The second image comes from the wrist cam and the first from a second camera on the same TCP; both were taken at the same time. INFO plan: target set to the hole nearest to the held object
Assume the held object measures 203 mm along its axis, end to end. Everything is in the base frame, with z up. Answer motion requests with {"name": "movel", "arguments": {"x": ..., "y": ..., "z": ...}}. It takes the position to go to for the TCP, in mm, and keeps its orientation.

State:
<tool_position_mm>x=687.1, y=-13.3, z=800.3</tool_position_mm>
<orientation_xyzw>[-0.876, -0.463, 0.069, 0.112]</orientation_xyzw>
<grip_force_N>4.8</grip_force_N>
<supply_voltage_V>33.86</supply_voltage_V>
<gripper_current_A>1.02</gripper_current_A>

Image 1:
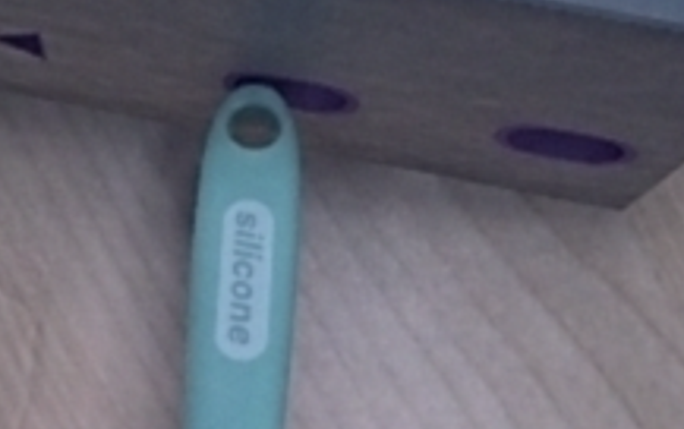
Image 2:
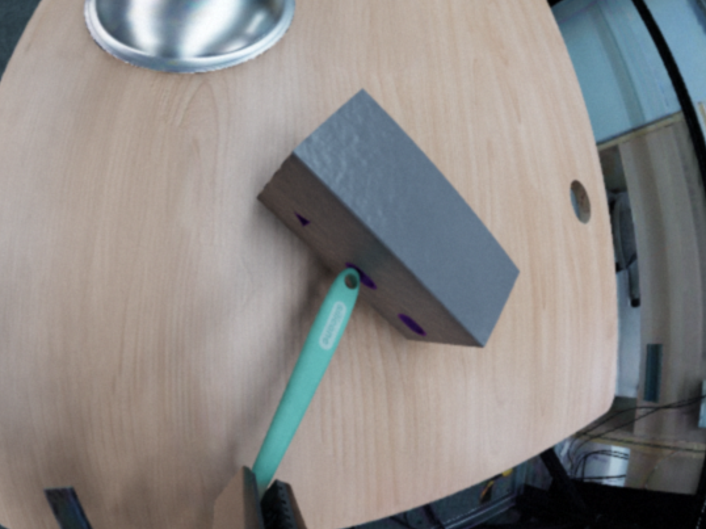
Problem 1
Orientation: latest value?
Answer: [-0.876, -0.463, 0.069, 0.112]
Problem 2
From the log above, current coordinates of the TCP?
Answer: x=687.1, y=-13.3, z=800.3
